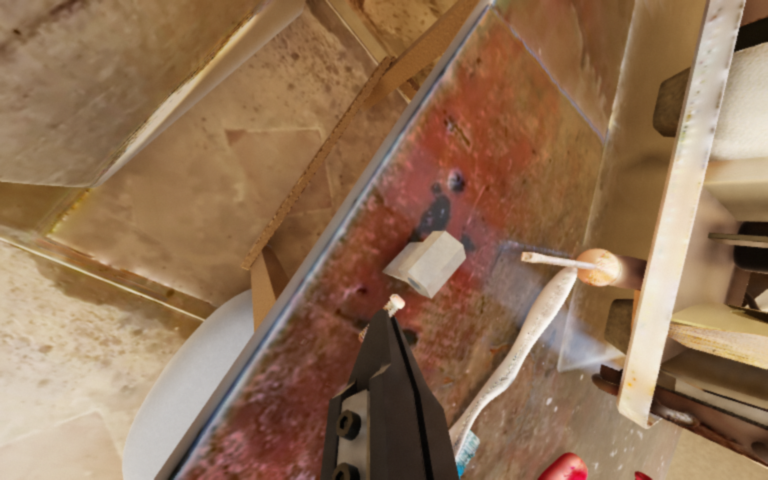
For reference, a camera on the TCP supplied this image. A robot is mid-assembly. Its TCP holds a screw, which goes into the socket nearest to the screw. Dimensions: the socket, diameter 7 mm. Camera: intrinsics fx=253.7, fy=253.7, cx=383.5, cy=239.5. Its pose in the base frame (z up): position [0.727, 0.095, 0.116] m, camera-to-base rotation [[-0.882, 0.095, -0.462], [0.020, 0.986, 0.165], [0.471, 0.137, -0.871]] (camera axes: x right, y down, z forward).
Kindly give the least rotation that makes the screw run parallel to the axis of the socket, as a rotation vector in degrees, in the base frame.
[8, -10, -10]
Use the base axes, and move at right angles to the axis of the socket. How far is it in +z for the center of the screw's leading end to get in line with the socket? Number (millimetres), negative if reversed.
2.2
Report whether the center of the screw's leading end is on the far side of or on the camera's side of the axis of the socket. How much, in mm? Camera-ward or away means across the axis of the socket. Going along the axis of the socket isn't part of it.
2.5 mm to the far side
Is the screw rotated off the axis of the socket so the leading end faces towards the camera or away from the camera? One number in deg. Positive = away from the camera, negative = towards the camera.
-16.4
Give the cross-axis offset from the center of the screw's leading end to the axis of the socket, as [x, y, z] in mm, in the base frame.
[0.8, -1.0, 2.2]
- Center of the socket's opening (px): (414, 283)
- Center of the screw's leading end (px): (400, 297)
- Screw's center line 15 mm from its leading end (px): (375, 325)
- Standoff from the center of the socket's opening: 7.4 mm
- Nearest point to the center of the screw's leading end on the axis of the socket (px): (401, 297)
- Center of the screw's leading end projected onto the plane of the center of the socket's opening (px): (412, 284)
